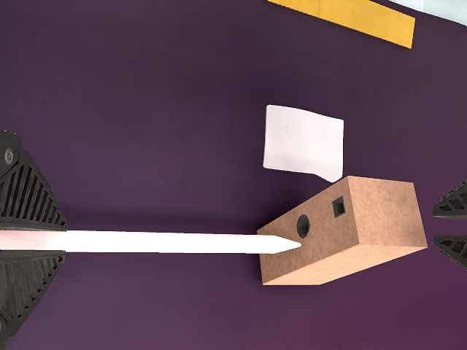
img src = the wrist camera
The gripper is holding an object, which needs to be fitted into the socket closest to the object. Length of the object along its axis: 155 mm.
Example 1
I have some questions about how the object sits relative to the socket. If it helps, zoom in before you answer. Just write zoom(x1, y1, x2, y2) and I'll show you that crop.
zoom(240, 200, 340, 300)
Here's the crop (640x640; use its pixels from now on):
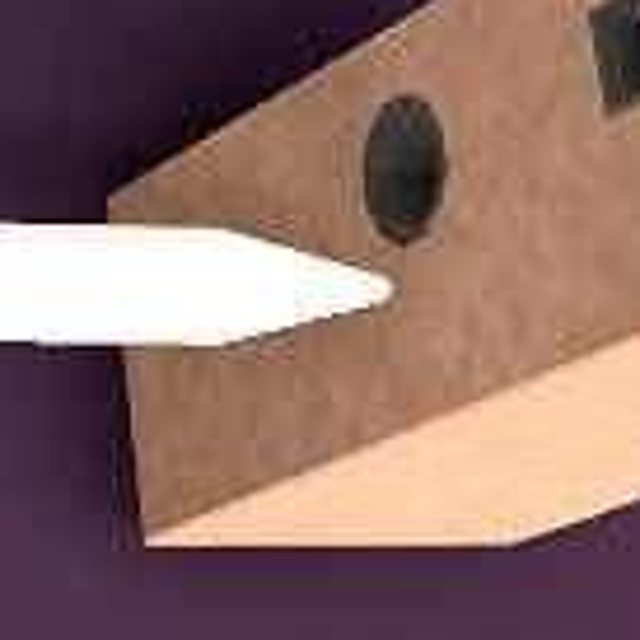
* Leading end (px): (388, 288)
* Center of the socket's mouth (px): (403, 169)
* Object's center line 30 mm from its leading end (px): (44, 282)
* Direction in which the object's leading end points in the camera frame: [0.90, 0.07, 0.42]
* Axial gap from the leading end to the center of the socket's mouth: 1 mm
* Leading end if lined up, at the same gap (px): (388, 168)
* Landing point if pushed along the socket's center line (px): (404, 289)
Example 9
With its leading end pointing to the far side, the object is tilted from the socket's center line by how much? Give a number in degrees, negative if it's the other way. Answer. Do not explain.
-1
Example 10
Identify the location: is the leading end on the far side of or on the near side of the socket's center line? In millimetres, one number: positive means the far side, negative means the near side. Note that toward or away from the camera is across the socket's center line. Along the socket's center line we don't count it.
-1
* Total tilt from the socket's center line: 1°
